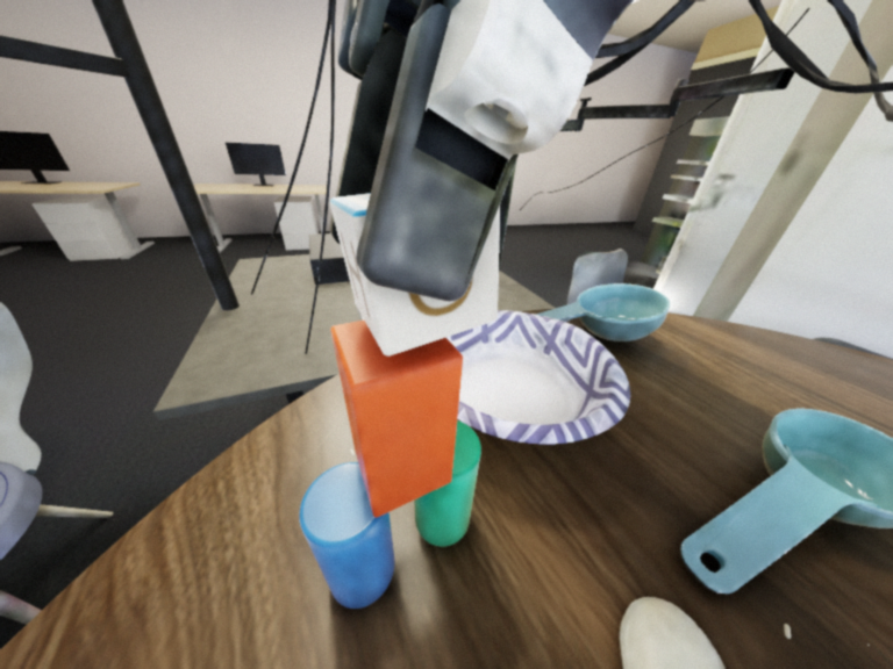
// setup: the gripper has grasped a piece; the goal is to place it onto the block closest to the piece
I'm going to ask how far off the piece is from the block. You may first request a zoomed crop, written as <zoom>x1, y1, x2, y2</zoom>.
<zoom>250, 240, 600, 590</zoom>
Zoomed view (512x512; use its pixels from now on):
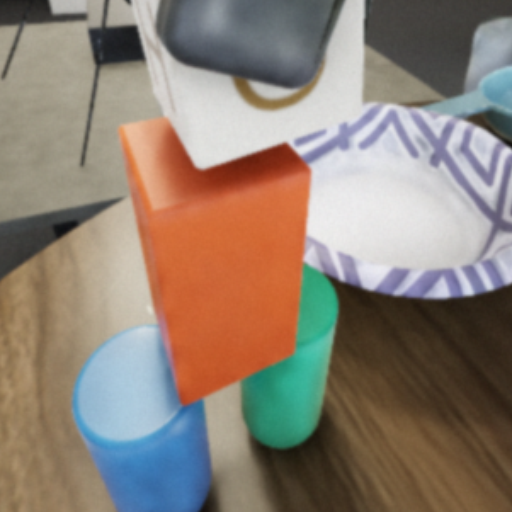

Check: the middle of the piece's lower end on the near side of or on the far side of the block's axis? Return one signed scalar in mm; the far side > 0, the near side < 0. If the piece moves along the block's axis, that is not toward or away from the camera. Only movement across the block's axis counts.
+3

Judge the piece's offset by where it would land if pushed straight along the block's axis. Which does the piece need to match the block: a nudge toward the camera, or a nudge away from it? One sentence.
It needs a nudge toward the camera.

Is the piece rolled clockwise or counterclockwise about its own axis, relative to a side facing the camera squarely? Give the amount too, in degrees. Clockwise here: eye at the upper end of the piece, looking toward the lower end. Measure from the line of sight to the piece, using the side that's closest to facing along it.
19.3° counterclockwise

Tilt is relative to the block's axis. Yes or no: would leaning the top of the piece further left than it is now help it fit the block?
no

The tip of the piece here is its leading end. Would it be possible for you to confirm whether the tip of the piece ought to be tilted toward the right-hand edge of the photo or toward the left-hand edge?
It ought to be tilted toward the left-hand edge.

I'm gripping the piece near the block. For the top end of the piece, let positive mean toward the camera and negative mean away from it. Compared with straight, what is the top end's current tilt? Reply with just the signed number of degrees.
-1.7

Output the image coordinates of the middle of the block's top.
[209, 144]

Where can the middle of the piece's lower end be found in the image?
[252, 108]

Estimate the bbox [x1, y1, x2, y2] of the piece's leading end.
[155, 65, 365, 174]

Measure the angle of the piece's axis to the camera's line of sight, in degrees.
62.6

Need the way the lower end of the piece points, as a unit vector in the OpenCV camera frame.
[0.07, 0.85, 0.53]

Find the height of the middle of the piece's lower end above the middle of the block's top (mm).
6

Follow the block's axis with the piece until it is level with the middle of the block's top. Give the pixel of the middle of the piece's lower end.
[252, 135]
